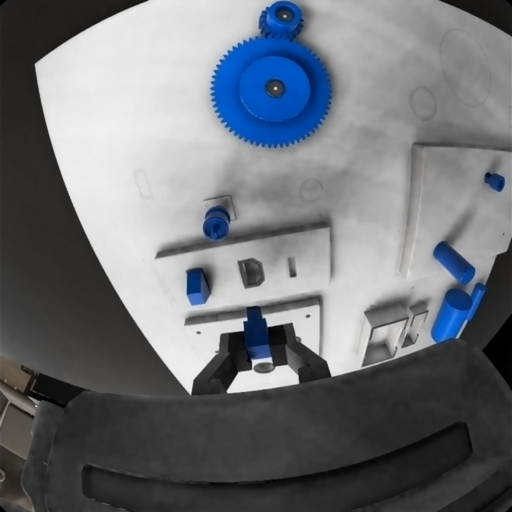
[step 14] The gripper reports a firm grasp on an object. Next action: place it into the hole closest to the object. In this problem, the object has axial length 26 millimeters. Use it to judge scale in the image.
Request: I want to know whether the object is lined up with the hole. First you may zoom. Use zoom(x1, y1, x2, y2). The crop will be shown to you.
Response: zoom(170, 220, 320, 370)
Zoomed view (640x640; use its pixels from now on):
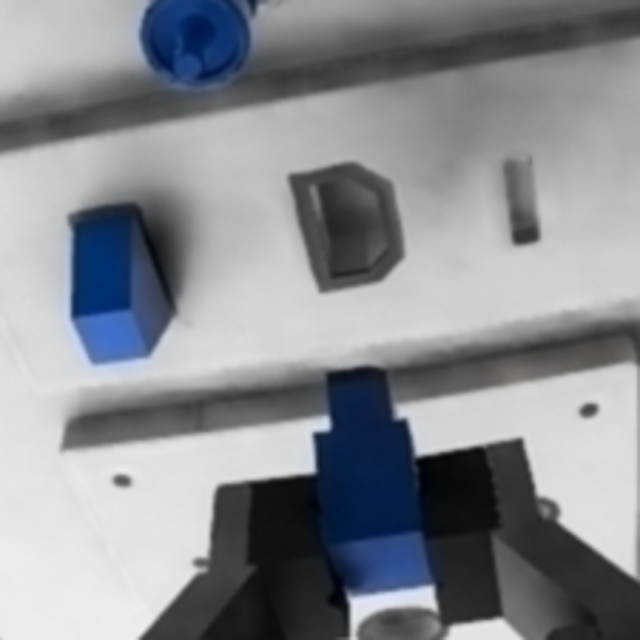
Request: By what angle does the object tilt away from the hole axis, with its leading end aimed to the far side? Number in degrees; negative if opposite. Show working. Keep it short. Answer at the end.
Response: Leading end at (364, 396)
20 mm back along its center line: (379, 525)
If it were straight, that would be at (372, 506)
The difference has a component of 24.1 px to the far side
At about 4.67 px/mm, that's 24.1 / 4.67 = 5.2 mm
Its tail end leans asin(5.2 / 20) = 15° that way, so its leading end points to the near side
Answer: -15
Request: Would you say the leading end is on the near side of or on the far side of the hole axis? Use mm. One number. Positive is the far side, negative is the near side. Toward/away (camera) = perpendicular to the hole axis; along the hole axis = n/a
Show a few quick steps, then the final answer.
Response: Leading end at (364, 396), hole at (350, 229)
Gap along the axis ≈ 27.4 mm
Pushed straight in, it lands at (355, 275)
Its miss has a component of 47.0 px to the far side
Scale that way ≈ 4.99 px/mm
Offset = 47.0 / 4.99 = 9.4 mm
Answer: +9.4
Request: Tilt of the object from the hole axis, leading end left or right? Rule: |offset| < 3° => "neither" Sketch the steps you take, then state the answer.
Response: Leading end at (364, 396)
20 mm back along its center line: (379, 525)
If it were straight, that would be at (372, 506)
The difference has a component of 5.6 px right
At about 7.74 px/mm, that's 5.6 / 7.74 = 0.7 mm
Its tail end leans asin(0.7 / 20) = 2° that way, so its leading end points left
Answer: neither
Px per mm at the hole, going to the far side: 5.2
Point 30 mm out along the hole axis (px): (360, 361)
